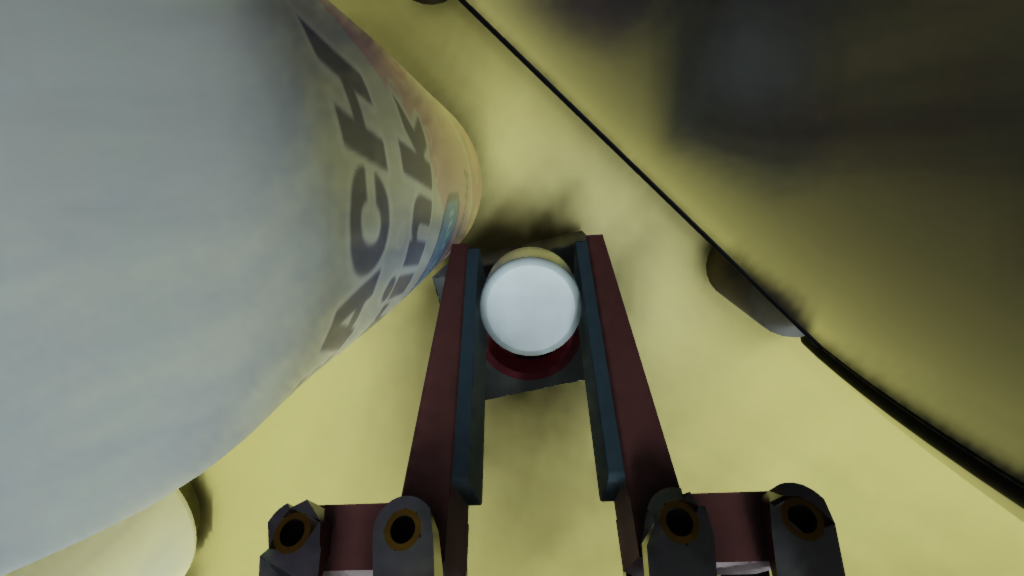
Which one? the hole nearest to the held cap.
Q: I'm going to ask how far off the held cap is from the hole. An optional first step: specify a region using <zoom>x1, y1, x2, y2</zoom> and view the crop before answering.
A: <zoom>320, 150, 680, 510</zoom>
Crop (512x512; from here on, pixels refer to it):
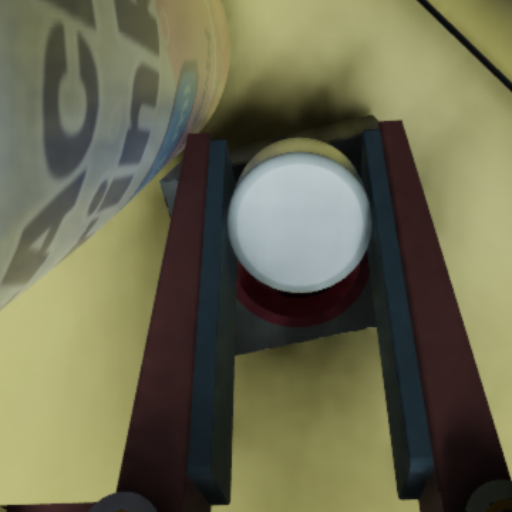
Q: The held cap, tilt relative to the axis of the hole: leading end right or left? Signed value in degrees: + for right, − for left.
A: 0
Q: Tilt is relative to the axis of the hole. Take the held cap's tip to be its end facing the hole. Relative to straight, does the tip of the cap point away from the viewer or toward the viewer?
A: away
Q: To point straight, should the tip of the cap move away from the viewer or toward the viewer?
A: toward
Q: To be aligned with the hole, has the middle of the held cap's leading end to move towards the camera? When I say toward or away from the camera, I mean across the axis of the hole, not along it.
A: No
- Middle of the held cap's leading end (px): [299, 201]
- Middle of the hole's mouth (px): [296, 258]
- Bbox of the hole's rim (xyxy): [232, 196, 360, 317]
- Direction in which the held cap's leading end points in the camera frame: [0.04, -0.20, 0.98]
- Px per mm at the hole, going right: 4.2
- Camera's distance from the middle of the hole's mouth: 14.9 cm
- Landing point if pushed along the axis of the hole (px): [300, 183]
